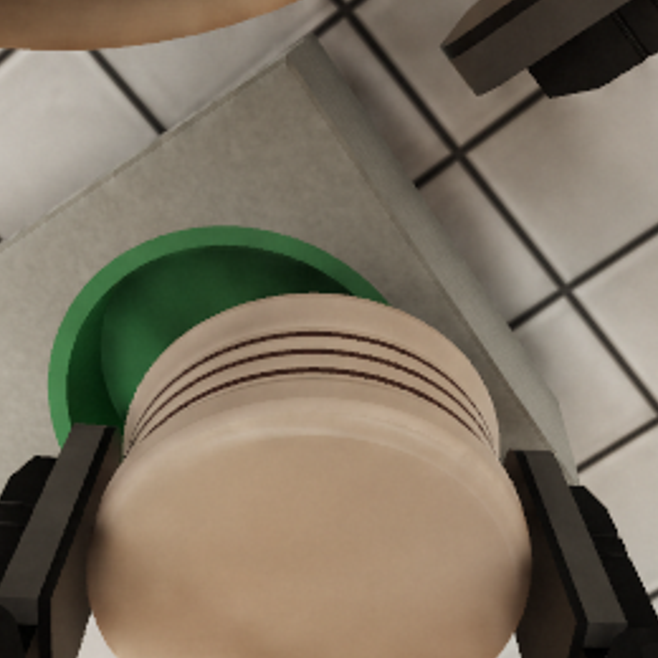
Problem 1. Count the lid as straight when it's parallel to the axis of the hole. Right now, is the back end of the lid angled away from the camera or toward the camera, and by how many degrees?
Away from the camera, 6 degrees
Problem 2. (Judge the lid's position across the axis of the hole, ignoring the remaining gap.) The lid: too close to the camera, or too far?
Too close
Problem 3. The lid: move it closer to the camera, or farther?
Farther
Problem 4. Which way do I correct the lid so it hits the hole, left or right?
left
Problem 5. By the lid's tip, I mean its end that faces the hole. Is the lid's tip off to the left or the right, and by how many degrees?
The left, 9°
